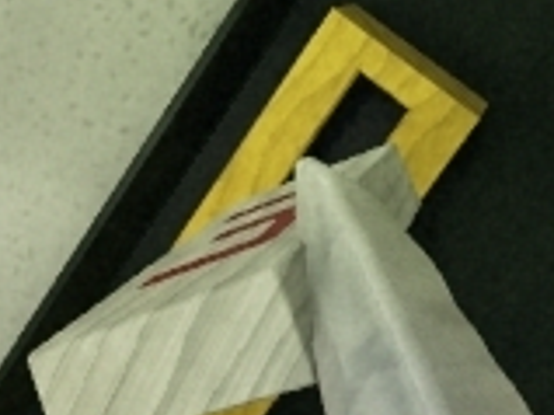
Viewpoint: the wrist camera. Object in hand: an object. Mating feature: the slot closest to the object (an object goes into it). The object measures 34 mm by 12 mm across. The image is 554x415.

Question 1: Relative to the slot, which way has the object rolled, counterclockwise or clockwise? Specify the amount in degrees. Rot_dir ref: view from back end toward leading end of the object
clockwise, 30.8°

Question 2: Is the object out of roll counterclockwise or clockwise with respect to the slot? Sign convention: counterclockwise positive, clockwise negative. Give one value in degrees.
-30.8

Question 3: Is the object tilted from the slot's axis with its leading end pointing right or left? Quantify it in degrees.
left, 0.2°

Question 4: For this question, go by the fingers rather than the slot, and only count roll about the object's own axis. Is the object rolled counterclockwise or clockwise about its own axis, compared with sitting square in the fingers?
clockwise

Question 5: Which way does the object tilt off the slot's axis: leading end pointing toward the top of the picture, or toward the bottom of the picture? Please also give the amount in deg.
0.0°
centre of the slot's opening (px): (339, 153)
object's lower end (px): (325, 204)
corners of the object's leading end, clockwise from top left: (234, 202), (396, 139), (424, 205), (259, 265)
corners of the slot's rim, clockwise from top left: (358, 69), (410, 110), (320, 237), (272, 195)
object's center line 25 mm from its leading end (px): (272, 258)
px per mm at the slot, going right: 4.3
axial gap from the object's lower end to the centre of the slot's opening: 31.0 mm
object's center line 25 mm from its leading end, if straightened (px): (271, 258)
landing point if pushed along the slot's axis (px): (370, 159)
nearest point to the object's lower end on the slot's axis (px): (288, 196)
